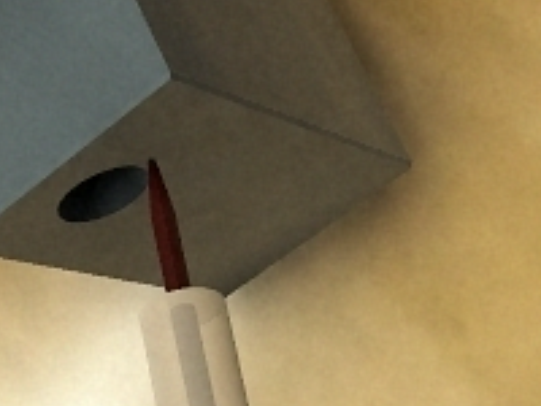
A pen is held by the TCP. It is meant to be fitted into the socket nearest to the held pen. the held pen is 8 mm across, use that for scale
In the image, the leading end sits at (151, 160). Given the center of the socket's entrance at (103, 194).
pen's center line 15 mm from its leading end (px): (180, 300)
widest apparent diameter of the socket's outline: 99 px
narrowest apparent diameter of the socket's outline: 42 px
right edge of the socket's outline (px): (149, 173)
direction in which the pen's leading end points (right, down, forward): [-0.19, -0.90, 0.39]
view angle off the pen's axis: 58°
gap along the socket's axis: 1.3 mm
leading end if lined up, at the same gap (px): (108, 206)
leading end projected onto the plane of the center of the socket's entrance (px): (146, 149)

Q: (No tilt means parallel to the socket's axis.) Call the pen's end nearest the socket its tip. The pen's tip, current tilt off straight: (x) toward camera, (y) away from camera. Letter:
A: y

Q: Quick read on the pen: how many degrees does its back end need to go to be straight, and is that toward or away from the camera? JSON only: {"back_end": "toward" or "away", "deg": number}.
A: {"back_end": "away", "deg": 7}

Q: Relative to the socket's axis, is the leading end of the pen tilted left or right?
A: right

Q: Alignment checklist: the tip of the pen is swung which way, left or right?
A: right

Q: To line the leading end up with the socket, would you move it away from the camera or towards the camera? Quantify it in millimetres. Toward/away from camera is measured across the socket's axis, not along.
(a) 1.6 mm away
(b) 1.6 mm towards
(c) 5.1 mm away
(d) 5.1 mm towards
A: c

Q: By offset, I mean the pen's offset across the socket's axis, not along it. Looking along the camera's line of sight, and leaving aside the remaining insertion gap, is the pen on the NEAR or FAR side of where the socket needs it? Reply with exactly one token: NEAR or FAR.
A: NEAR

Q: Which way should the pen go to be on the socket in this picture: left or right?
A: left
